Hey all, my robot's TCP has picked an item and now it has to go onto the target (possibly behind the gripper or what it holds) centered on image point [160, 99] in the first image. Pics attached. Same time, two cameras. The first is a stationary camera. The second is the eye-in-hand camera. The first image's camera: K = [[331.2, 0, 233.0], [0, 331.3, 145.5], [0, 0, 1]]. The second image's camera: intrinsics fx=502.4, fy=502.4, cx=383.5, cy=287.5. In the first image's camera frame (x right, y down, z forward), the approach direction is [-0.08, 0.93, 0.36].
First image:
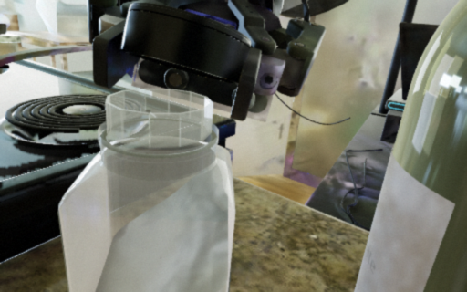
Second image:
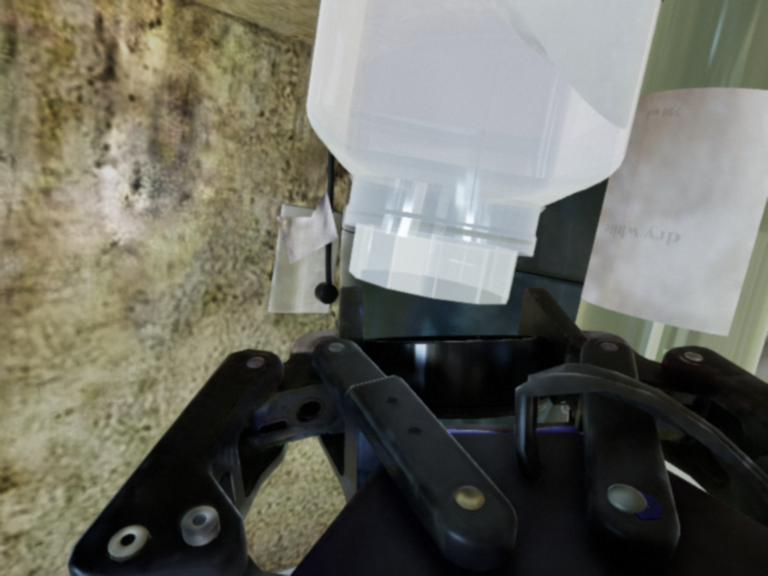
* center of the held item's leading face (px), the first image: [182, 68]
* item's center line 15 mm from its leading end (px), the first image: [190, 35]
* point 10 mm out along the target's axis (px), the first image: [160, 78]
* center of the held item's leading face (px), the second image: [451, 337]
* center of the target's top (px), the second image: [428, 284]
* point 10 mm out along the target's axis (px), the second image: [422, 316]
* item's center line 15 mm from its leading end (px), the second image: [452, 387]
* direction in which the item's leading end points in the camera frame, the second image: [-0.02, -1.00, 0.07]
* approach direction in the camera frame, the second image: [0.17, -0.97, -0.15]
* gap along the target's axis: 14.7 mm
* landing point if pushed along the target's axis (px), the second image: [460, 291]
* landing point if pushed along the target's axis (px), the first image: [181, 100]
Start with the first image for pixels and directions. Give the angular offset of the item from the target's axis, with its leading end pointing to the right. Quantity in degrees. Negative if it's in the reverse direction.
-13
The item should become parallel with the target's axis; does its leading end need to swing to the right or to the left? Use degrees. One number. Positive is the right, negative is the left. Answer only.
13
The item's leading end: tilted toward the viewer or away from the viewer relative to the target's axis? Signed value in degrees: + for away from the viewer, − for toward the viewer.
-11
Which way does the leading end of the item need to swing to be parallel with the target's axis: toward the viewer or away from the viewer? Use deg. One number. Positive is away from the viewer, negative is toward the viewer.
11
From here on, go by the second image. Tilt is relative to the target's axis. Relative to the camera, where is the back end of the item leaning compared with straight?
Toward the camera
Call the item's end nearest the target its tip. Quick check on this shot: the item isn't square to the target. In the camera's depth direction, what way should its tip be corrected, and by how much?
Toward the camera, 11°
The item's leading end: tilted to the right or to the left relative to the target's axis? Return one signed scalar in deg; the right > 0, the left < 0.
-12
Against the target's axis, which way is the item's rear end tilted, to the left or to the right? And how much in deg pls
right, 12°
